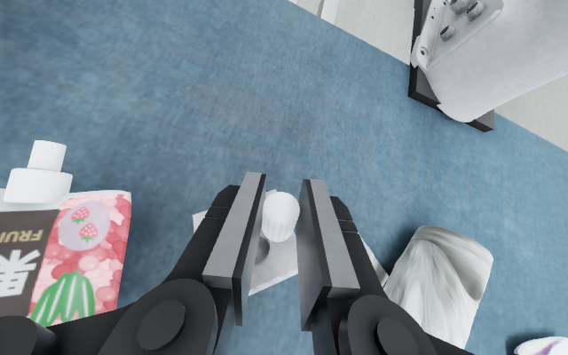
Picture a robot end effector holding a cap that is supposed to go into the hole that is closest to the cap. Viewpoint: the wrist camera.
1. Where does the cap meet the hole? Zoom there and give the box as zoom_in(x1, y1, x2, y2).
zoom_in(180, 180, 330, 330)
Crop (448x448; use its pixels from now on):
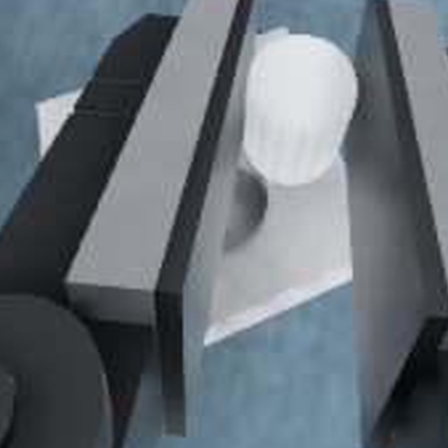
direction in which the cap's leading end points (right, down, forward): [-0.11, 0.65, 0.75]
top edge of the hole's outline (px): [222, 147]
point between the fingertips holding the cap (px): [304, 85]
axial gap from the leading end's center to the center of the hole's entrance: 24.3 mm
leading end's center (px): [290, 141]

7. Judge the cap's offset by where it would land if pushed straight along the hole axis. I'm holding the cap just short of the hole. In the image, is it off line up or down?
up

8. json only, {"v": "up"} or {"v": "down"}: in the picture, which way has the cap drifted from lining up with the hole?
{"v": "up"}
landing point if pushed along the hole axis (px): [288, 186]
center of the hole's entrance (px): [217, 198]

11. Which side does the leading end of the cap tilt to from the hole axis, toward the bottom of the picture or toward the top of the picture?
down
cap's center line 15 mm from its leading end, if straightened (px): [292, 100]
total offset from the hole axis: 13.1 mm
